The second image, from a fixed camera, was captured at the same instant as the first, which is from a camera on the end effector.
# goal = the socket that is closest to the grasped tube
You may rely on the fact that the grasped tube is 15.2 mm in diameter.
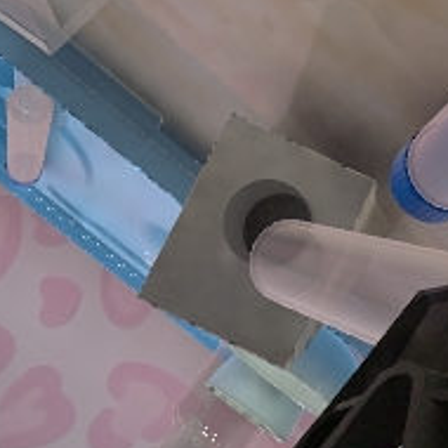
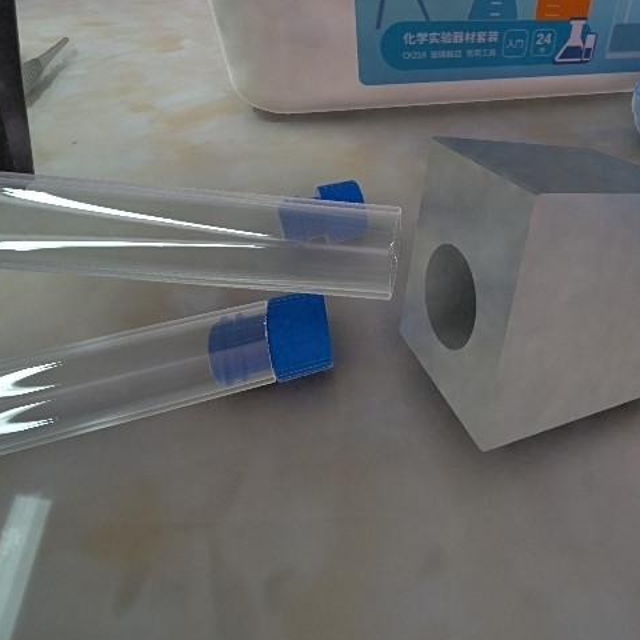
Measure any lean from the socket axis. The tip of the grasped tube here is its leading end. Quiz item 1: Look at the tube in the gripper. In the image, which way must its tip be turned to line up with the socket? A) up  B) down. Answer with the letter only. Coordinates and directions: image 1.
B
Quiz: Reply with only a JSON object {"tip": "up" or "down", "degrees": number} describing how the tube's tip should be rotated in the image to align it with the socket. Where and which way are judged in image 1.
{"tip": "down", "degrees": 8}
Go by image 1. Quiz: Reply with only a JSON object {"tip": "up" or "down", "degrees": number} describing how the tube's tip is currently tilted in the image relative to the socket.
{"tip": "up", "degrees": 8}
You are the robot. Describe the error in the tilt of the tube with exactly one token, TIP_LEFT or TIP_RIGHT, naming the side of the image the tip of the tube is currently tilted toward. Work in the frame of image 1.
TIP_LEFT
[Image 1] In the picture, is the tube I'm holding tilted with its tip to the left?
Yes
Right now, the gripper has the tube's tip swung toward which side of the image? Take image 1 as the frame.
Left
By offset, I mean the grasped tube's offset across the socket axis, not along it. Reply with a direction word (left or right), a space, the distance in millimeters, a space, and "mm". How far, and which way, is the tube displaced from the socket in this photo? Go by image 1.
right 4.9 mm
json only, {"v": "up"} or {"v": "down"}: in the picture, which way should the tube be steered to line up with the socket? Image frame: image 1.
{"v": "up"}
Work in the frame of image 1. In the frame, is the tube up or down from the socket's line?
It's down from the line in the frame.
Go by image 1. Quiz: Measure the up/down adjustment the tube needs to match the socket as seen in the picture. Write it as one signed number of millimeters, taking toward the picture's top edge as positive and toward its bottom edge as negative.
+7.4 mm
